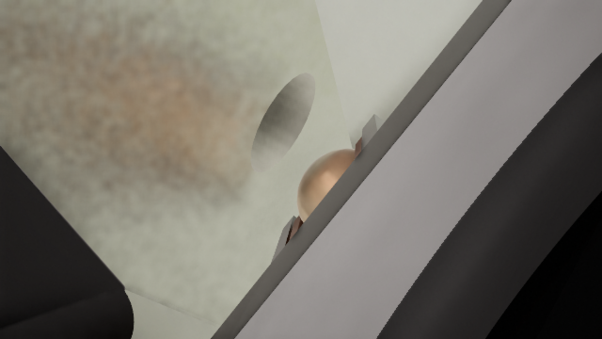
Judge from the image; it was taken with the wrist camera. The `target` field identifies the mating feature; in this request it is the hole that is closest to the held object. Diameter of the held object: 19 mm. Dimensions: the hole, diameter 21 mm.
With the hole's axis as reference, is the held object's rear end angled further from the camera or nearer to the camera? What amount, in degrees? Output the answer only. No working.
1° nearer
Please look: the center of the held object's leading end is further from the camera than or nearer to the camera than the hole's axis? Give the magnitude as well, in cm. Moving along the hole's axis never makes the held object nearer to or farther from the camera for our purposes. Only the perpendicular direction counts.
0.62 cm further
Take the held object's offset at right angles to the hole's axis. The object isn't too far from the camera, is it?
Yes, it is.
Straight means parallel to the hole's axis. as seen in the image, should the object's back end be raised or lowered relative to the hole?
it should be raised.
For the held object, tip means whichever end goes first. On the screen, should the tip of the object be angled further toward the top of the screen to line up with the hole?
No
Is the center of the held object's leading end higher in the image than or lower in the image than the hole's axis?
Lower
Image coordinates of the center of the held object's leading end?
(312, 166)
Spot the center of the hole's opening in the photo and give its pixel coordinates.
(284, 123)
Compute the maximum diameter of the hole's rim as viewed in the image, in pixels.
112
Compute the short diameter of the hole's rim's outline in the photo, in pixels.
40
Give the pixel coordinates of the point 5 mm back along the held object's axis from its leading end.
(330, 183)
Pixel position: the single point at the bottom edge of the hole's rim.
(256, 172)
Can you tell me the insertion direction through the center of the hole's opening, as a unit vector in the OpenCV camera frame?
[-0.82, -0.48, 0.30]
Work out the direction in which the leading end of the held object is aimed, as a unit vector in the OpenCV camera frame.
[-0.68, -0.66, 0.31]
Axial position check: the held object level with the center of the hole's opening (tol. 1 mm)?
No
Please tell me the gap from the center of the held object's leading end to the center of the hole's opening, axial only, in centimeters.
0.71
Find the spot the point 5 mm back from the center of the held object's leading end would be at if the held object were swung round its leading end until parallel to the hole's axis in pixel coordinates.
(334, 178)
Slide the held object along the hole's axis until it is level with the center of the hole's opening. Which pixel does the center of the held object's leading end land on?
(282, 148)
